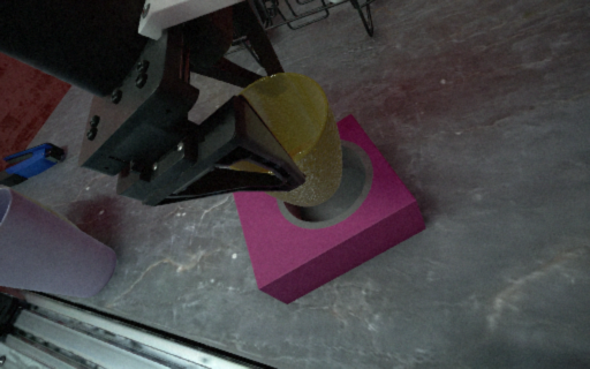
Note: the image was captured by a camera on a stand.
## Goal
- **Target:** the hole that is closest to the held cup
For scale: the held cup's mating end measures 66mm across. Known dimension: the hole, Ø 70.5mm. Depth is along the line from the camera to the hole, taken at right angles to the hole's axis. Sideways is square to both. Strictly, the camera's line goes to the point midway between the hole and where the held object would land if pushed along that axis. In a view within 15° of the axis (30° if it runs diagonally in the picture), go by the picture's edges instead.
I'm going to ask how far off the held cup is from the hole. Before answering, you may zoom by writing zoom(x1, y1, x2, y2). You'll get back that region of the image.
zoom(200, 70, 390, 260)
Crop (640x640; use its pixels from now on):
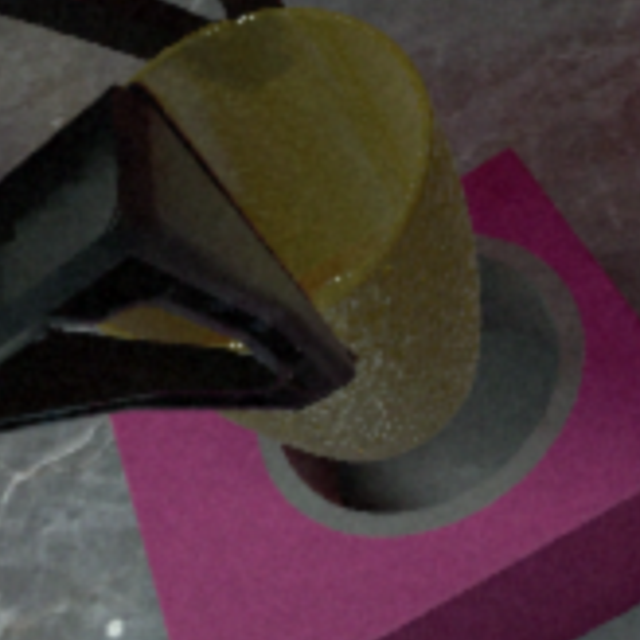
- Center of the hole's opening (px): [410, 375]
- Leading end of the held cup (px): [375, 363]
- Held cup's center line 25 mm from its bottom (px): [338, 314]
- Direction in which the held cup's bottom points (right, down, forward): [0.36, 0.41, 0.84]
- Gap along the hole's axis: 4 mm
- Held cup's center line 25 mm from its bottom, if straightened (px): [329, 304]
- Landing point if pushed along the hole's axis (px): [381, 371]
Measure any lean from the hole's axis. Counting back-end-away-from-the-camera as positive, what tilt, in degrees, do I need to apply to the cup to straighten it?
8.7 degrees
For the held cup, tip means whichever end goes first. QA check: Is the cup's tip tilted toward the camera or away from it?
The tip is tilted 8.7° away from the camera.
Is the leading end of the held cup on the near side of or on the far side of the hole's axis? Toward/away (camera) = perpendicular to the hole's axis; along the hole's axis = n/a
Far side
